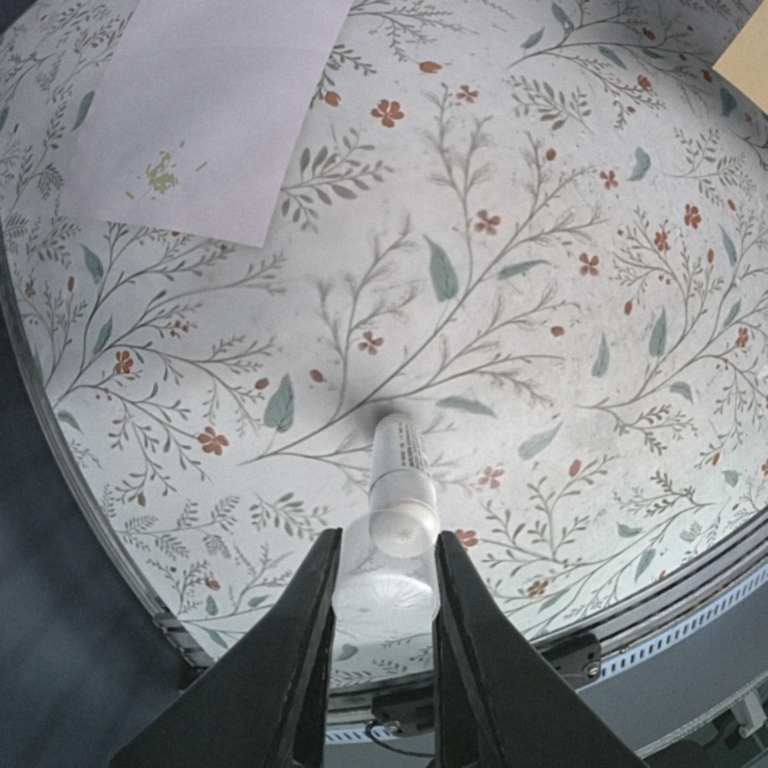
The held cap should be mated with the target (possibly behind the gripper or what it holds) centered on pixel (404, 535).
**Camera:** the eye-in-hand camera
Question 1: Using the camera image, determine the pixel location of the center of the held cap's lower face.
[386, 547]
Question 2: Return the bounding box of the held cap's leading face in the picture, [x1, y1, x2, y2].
[341, 508, 432, 580]
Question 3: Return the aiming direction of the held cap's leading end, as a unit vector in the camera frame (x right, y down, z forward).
[0.01, -0.21, 0.98]
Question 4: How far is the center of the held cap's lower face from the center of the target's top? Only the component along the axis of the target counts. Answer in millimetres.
13 mm
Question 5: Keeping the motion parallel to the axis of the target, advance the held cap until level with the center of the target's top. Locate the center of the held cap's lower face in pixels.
[386, 523]
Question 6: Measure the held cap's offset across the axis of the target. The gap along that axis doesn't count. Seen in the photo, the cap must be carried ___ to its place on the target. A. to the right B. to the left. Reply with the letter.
A
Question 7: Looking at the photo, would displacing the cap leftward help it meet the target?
No
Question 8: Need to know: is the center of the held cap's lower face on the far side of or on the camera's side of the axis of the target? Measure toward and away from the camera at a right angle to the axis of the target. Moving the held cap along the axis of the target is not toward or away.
Camera's side
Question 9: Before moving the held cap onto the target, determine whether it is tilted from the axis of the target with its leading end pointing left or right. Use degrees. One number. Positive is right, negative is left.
0
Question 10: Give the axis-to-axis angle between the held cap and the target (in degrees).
1°
